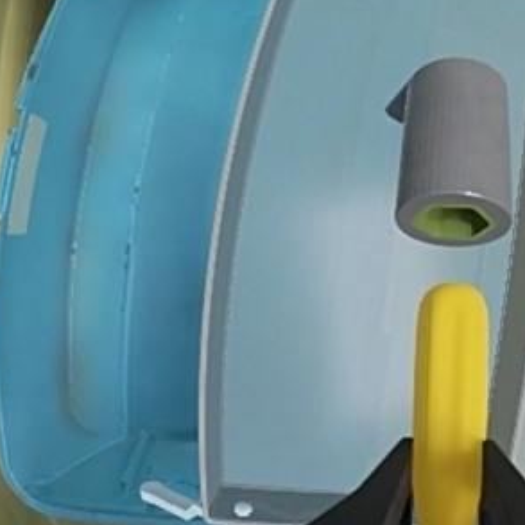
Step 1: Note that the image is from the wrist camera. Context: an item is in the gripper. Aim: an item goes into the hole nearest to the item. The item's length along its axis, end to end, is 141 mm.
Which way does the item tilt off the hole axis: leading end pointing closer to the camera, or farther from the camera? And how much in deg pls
Closer, 2°
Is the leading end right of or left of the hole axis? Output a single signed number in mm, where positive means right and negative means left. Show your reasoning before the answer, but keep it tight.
Leading end at [453, 286], hole at [453, 223]
Gap along the axis ≈ 17.7 mm
Pushed straight in, it lands at [455, 226]
Its miss has a component of 1.8 px right
Scale that way ≈ 3.66 px/mm
Offset = 1.8 / 3.66 = 0.5 mm
So: 0.5
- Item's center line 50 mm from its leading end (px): [447, 480]
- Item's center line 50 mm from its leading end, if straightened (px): [446, 481]
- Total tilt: 2°
